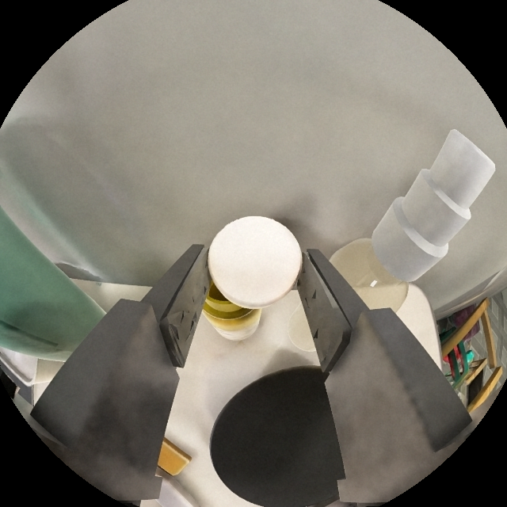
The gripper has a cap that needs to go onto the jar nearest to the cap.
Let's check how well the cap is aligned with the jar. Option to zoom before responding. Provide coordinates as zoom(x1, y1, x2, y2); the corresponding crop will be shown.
zoom(170, 180, 390, 400)
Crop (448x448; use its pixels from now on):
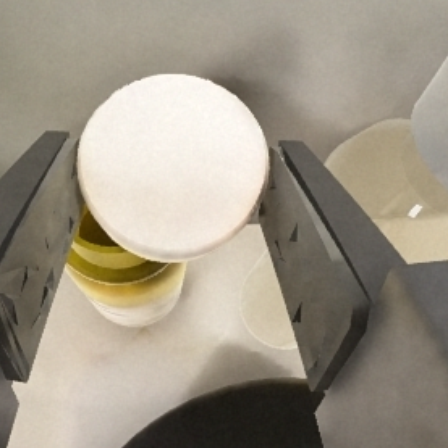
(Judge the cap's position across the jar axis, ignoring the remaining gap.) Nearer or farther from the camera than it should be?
nearer
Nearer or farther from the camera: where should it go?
farther
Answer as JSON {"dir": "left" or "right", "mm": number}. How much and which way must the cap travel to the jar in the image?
{"dir": "left", "mm": 12}
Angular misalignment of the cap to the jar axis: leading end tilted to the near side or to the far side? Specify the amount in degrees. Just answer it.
14° to the far side
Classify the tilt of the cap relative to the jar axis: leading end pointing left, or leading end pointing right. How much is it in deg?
2° right
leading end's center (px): [172, 179]
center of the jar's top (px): [113, 193]
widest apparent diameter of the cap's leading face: 165 px
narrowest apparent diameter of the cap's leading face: 158 px
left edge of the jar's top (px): [51, 198]
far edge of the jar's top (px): [110, 141]
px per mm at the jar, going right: 4.9
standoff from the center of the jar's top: 7 mm
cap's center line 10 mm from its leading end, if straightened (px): [173, 150]
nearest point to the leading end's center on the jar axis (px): [109, 176]
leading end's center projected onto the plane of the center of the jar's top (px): [171, 196]
